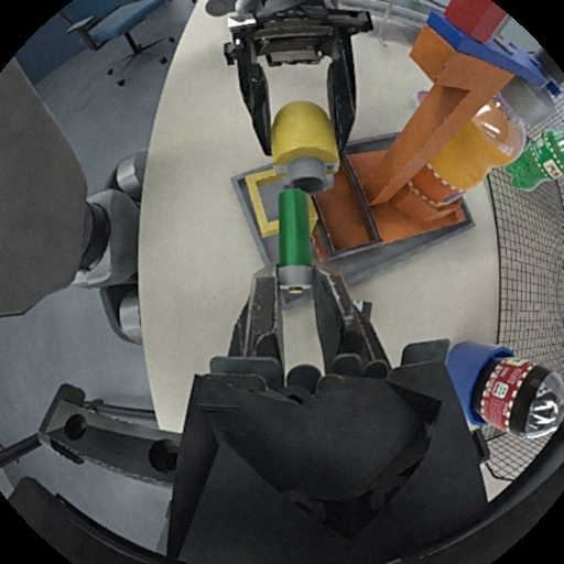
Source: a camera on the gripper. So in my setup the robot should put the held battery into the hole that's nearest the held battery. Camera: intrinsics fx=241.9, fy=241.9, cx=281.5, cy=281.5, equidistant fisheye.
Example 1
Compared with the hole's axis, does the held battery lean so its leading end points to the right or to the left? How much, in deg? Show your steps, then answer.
Leading end at [292, 195]
30 mm back along its center line: [294, 255]
If it were straight, that would be at [296, 255]
The difference has a component of 1.4 px to the left
At about 2.27 px/mm, that's 1.4 / 2.27 = 0.6 mm
Its back end leans asin(0.6 / 30) = 1° that way, so its leading end points to the right
Answer: right, 1°
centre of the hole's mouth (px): [308, 186]
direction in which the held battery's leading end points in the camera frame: [-0.02, -0.99, 0.14]
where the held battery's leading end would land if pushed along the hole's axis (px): [292, 184]
